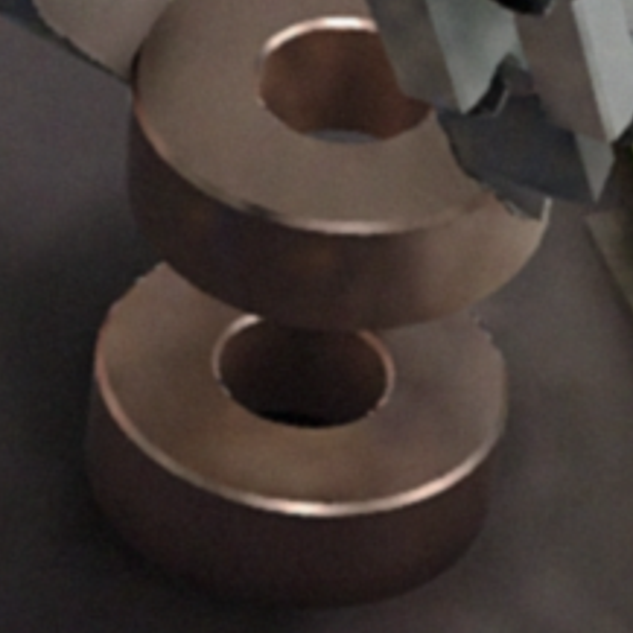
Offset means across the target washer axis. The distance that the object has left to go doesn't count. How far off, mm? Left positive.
-0.7 mm

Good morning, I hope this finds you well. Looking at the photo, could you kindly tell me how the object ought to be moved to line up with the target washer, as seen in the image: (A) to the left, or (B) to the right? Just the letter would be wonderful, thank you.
A

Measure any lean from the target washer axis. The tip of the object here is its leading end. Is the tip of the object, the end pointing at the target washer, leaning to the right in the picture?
Yes

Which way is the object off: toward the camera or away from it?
Away from the camera, 3.1 mm.

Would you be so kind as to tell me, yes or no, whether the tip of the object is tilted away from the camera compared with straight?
Yes
